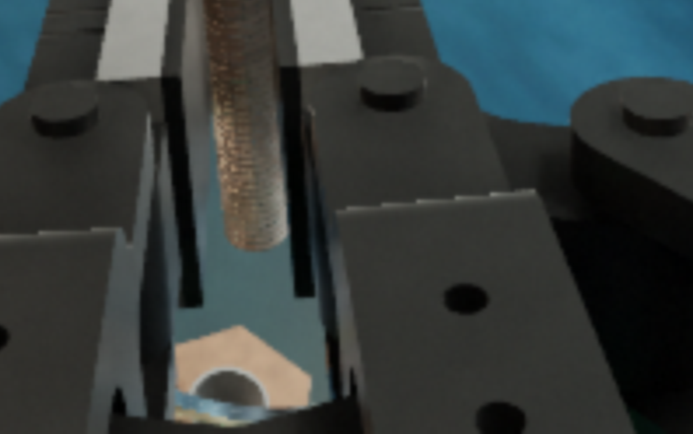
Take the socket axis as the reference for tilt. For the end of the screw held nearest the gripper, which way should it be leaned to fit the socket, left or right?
right
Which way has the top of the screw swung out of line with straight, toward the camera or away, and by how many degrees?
Away from the camera, 3°
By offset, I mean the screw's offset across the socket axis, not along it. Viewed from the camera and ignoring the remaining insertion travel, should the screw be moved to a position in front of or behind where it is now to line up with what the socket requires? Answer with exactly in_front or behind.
in_front
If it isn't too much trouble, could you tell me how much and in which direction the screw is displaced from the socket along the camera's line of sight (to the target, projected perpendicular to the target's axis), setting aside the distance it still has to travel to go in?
4.6 mm away from the camera
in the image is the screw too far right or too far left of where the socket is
too far left
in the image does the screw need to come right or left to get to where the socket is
right
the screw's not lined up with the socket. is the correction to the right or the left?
to the right
